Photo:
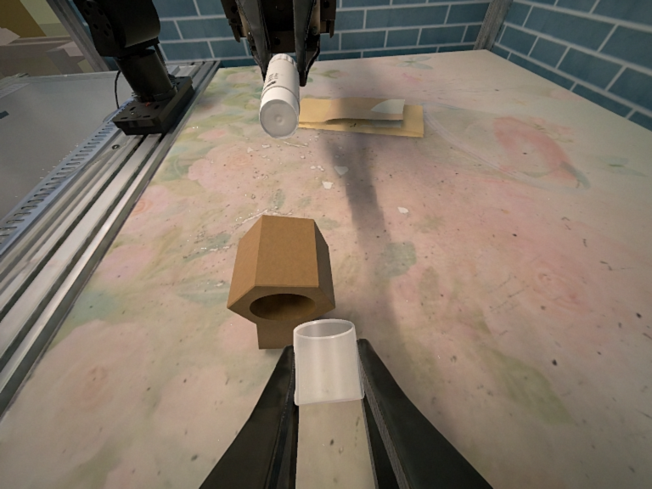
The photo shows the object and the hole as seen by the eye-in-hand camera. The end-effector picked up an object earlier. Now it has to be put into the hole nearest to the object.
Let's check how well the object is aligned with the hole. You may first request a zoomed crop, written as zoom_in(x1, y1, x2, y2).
zoom_in(160, 160, 450, 450)
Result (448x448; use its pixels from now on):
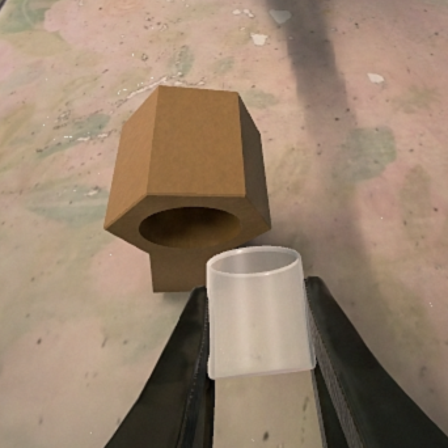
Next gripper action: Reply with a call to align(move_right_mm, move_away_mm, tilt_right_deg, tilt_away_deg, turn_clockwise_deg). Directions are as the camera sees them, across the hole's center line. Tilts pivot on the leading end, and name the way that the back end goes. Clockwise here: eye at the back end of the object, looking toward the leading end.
align(-17.6, 7.4, 0, -2, 0)
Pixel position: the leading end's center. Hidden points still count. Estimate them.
x=253, y=261
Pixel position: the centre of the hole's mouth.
x=191, y=229
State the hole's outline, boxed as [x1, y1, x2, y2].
[138, 206, 242, 248]
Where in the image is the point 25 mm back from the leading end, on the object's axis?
x=262, y=372
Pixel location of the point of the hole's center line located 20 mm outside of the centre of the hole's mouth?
x=189, y=300
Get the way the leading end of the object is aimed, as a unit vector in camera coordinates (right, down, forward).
[-0.08, -0.81, 0.59]
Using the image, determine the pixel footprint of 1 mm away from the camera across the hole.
1.3
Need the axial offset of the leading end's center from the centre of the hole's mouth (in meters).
0.0132 m
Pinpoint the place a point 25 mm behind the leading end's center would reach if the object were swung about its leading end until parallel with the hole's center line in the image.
x=263, y=371
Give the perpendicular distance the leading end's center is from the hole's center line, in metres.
0.0191 m
